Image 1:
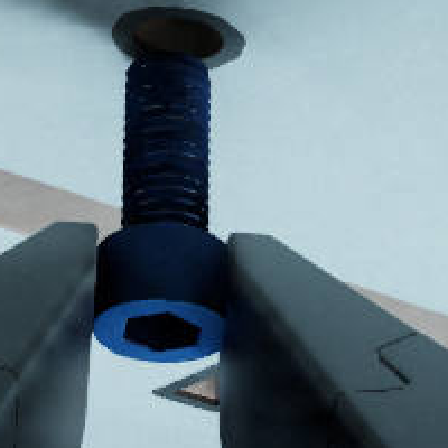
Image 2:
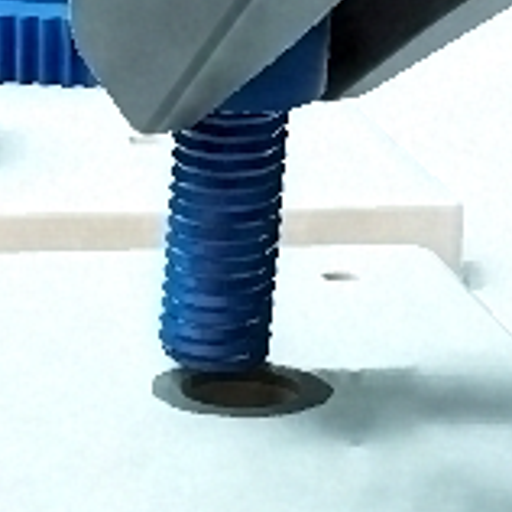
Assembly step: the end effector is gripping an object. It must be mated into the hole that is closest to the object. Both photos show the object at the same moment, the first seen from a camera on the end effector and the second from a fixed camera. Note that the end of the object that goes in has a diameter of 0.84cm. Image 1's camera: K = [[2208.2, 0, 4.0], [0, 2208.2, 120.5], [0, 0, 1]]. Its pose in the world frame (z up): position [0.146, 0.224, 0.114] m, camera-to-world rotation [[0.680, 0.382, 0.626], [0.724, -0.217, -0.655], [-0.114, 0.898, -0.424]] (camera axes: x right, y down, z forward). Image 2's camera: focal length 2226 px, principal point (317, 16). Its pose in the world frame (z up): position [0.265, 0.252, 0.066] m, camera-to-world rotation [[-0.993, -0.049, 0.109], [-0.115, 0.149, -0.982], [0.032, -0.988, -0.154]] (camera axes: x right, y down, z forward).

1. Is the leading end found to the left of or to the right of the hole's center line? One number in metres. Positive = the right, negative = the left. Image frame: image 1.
-0.001

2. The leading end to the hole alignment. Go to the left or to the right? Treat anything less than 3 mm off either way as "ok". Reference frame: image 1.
ok

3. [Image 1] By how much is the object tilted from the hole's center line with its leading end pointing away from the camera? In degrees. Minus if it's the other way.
7

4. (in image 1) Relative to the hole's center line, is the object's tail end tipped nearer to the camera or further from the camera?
nearer

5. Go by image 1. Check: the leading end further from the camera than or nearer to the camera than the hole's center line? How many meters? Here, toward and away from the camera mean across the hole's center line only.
0.004 m further
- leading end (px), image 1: (168, 74)
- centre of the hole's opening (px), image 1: (177, 39)
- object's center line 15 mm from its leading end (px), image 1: (164, 208)
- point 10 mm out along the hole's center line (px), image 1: (169, 133)
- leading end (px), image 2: (213, 348)
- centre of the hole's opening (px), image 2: (240, 388)
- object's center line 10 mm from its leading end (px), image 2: (221, 220)
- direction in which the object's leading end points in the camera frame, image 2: [-0.07, 0.96, 0.27]
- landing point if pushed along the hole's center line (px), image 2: (213, 373)
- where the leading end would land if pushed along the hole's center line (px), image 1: (170, 57)

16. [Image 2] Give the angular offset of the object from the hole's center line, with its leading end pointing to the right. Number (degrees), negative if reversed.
-2
